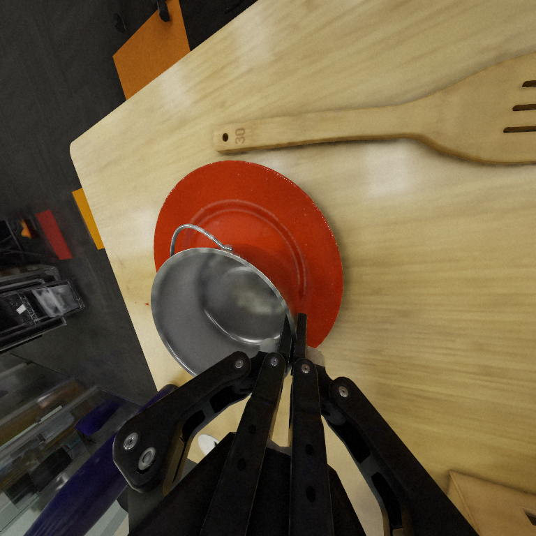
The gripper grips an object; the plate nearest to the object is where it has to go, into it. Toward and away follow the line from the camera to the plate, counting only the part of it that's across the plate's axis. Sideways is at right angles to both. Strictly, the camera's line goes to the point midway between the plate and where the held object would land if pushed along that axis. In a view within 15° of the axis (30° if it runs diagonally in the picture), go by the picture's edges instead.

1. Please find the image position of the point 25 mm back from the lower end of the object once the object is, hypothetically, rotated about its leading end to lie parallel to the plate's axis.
(232, 308)
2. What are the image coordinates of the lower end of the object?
(245, 297)
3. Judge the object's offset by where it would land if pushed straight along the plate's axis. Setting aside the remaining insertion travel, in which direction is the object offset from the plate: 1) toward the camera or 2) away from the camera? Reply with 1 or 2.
1
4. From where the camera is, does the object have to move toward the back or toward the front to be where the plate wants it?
back
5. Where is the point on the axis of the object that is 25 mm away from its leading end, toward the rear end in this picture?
(234, 308)
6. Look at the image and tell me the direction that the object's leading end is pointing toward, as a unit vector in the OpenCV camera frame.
[0.29, -0.26, 0.92]
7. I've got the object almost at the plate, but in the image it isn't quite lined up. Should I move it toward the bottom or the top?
top
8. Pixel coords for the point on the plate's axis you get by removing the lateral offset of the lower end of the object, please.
(216, 286)
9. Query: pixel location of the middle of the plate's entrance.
(228, 279)
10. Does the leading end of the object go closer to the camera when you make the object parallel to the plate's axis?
Yes
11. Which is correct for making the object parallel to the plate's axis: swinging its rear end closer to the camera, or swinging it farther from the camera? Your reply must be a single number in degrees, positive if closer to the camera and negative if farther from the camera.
-3
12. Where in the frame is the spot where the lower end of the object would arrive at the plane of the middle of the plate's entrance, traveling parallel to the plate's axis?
(255, 289)
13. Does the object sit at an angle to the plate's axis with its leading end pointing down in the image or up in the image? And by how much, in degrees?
2 degrees up
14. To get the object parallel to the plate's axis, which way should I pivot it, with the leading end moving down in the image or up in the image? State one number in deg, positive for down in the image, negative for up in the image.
2
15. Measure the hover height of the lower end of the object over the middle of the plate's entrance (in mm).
22.7
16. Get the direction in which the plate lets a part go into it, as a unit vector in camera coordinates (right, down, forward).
[0.36, -0.26, 0.90]
